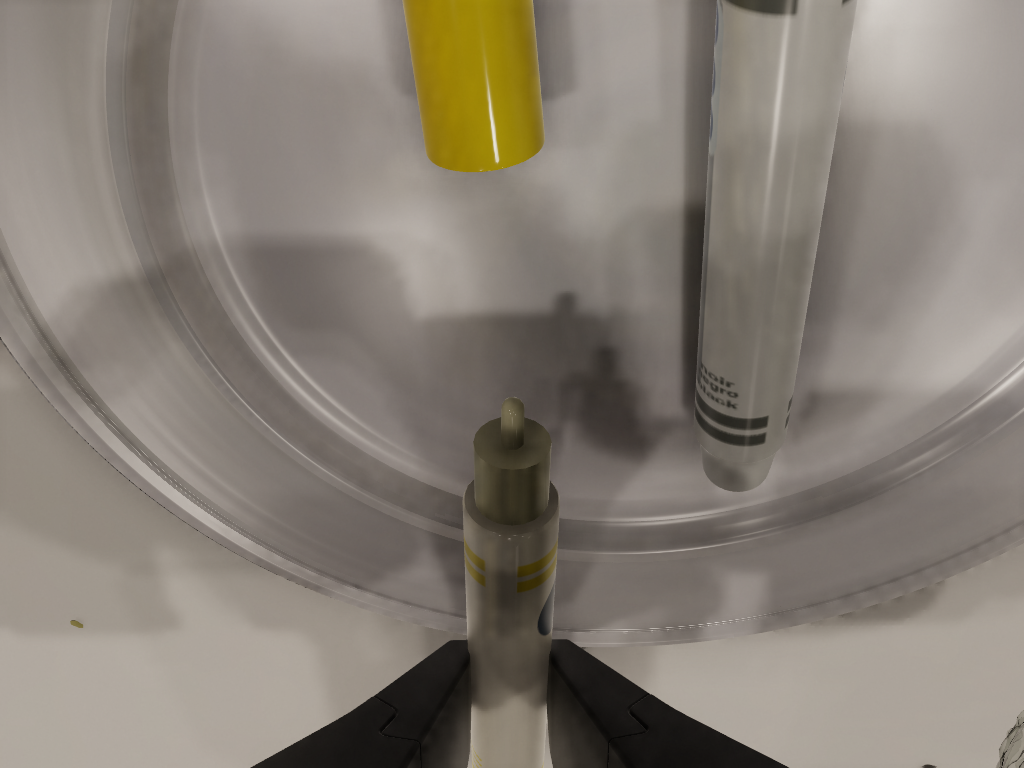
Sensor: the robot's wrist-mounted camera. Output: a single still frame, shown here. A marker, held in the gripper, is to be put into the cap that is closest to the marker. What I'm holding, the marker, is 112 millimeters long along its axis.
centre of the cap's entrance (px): (485, 145)
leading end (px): (513, 399)
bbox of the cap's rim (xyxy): [429, 121, 542, 171]
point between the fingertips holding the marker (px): (514, 657)
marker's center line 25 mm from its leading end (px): (511, 525)
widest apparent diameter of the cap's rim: 114 px
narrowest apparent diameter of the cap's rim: 49 px
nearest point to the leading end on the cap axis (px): (510, 356)
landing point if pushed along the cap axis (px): (486, 181)

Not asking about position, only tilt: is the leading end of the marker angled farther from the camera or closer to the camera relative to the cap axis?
closer

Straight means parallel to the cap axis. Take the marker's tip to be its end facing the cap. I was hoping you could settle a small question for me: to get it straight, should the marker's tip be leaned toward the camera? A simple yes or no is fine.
No

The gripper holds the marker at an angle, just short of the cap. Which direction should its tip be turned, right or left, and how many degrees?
Left, 6 degrees

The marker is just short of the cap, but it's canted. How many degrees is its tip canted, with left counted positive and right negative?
-6°

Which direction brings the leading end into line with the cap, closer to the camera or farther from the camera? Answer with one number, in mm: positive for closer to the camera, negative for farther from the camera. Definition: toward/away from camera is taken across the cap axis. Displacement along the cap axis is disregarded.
-9.5

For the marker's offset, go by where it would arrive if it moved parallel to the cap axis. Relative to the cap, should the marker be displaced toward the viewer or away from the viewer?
Away from the viewer
